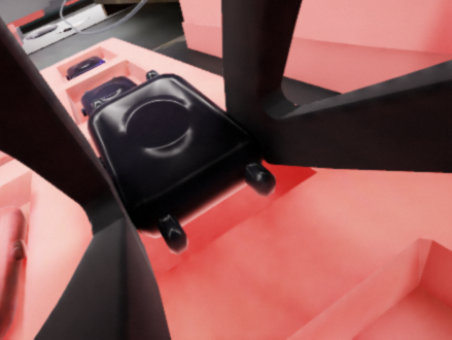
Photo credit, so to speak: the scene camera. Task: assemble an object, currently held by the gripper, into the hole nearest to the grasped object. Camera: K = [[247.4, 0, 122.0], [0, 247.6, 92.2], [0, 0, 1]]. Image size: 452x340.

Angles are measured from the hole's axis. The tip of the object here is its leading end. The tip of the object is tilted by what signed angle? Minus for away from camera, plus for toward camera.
-14.4°
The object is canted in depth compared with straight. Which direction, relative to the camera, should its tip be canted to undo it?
Toward the camera
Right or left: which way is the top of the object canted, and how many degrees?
Right, 3.0 degrees
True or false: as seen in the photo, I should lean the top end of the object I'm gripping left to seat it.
True
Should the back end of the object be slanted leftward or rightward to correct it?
It should be slanted leftward.
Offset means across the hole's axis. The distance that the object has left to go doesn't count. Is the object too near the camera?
Yes
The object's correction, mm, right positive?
-1 mm
